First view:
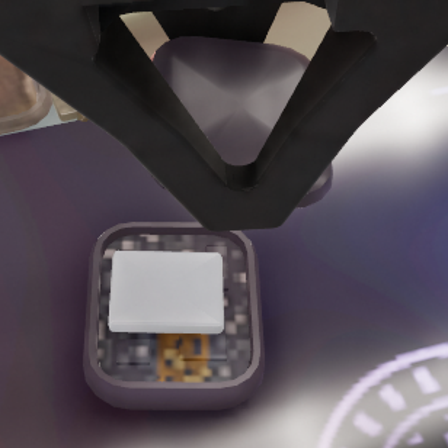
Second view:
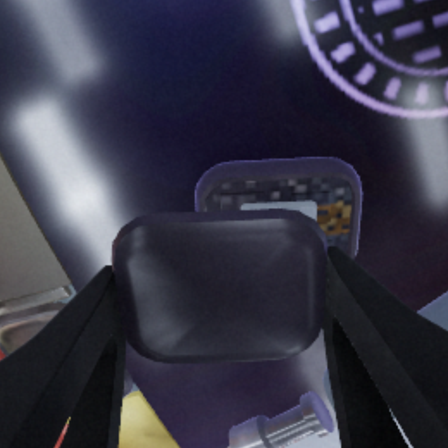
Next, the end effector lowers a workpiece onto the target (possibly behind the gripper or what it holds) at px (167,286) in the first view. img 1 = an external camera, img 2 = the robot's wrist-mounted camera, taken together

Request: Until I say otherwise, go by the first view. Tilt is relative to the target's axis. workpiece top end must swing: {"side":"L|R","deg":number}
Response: {"side":"L","deg":6.3}

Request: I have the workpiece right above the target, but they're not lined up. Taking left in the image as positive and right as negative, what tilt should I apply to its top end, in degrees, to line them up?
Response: 6.3°

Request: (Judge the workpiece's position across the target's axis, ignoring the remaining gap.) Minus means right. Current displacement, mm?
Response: -12 mm

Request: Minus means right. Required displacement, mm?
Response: 12 mm

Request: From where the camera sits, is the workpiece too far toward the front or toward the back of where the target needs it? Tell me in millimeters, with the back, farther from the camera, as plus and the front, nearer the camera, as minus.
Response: +16 mm

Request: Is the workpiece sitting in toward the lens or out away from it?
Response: out

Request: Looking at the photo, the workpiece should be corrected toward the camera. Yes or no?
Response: Yes
